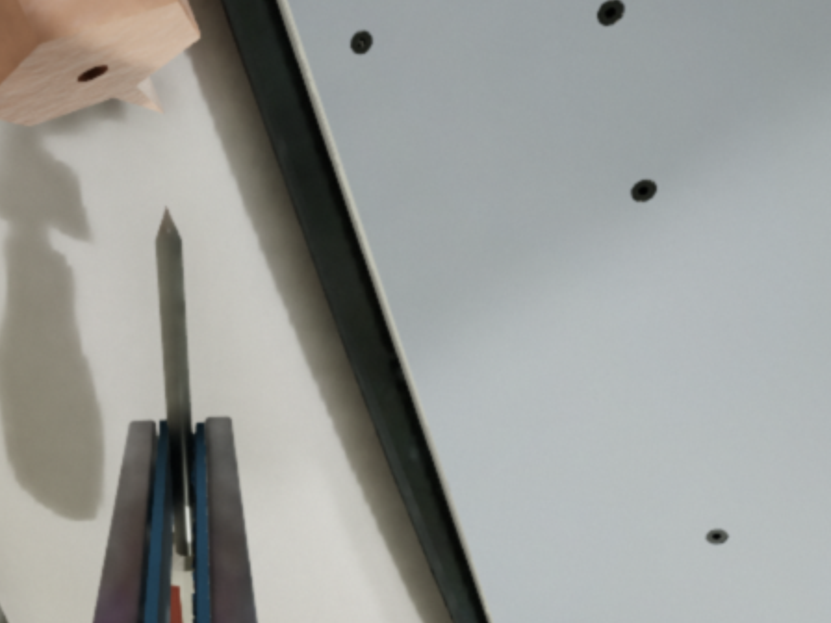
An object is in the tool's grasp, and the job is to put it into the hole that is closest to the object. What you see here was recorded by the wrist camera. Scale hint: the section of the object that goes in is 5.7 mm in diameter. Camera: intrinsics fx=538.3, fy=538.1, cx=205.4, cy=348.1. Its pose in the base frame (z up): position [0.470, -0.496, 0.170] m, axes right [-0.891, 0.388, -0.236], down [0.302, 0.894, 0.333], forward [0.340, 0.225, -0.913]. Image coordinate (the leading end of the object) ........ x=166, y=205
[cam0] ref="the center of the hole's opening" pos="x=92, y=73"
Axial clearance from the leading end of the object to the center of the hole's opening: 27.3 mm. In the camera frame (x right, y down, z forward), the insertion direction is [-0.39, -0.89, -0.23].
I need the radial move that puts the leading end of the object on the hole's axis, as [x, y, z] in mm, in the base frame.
[2.2, 0.0, 3.1]
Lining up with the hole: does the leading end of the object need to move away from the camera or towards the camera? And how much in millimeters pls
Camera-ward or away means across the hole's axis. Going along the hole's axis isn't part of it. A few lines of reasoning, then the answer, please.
Leading end at x=166, y=205, hole at x=92, y=73
Gap along the axis ≈ 27.3 mm
Pushed straight in, it lands at x=109, y=70
Its miss has a component of 3.6 px away from the camera
Scale that way ≈ 1.62 px/mm
Offset = 3.6 / 1.62 = 2.2 mm
=> towards, 2.2 mm
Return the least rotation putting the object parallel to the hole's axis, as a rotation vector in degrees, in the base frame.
[-6, 0, 20]
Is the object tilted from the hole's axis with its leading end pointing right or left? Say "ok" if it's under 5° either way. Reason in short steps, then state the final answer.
Leading end at x=166, y=205
50 mm back along its center line: x=179, y=434
If it were straight, that would be at x=256, y=417
The difference has a component of 77.9 px left
At about 4.44 px/mm, that's 77.9 / 4.44 = 17.5 mm
Its back end leans asin(17.5 / 50) = 20° that way, so its leading end points right
=> right
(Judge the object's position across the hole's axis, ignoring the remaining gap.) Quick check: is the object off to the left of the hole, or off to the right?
It's off to the right.
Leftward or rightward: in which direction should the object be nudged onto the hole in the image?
Leftward
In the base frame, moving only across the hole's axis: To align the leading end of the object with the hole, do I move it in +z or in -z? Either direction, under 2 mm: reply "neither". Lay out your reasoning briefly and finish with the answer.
Move right ≈ -3.1 mm, along [-0.95, 0.00, -0.33]
Move away from the camera ≈ -2.2 mm, along [0.33, 0.00, -0.95]
z: -3.1 × -0.33 + -2.2 × -0.95 = 3.1 mm
=> +z
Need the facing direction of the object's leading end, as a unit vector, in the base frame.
[-0.34, -0.94, -0.10]
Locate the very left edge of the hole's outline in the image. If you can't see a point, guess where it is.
x=77, y=80
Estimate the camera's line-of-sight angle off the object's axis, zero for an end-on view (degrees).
88°
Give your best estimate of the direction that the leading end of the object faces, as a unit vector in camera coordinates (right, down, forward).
[-0.04, -0.97, -0.23]
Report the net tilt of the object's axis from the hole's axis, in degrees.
21°
